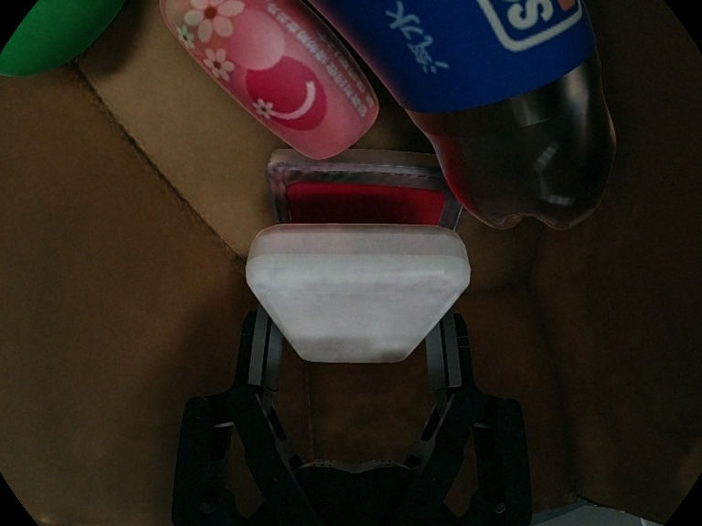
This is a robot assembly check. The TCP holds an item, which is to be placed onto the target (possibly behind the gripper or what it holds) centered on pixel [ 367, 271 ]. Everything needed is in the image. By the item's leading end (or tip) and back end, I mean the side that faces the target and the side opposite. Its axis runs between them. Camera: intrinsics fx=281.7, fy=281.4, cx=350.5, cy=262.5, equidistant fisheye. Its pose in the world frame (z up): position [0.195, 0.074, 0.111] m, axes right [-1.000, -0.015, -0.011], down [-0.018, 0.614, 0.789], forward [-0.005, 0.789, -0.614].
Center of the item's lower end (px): (354, 295)
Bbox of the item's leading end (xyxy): [258, 219, 458, 330]
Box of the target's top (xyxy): [262, 167, 484, 324]
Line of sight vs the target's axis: 54°
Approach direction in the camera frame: [0.01, -0.79, 0.61]
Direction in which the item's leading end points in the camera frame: [0.01, -0.85, 0.52]
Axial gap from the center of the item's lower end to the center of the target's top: 22 mm
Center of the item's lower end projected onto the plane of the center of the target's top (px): (354, 257)
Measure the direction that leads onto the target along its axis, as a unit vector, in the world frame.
[0.00, 0.00, -1.00]
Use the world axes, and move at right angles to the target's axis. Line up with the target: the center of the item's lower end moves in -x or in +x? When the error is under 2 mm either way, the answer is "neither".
-x
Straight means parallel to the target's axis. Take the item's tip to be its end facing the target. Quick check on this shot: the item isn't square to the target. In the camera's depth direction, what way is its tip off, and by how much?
Toward the camera, 6°
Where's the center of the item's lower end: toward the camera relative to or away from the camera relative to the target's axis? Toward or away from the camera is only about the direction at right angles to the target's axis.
Toward
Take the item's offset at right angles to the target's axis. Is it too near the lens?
Yes
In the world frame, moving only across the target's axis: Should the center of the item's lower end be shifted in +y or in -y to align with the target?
+y
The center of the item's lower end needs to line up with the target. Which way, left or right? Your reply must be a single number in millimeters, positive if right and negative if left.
+6
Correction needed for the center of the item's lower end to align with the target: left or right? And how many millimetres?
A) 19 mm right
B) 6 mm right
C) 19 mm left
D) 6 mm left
B
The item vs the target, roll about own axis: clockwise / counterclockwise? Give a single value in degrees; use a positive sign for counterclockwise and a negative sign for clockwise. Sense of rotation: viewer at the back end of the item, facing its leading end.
0
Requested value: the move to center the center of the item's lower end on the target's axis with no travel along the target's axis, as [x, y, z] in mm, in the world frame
[-6.9, 11.9, 0.0]
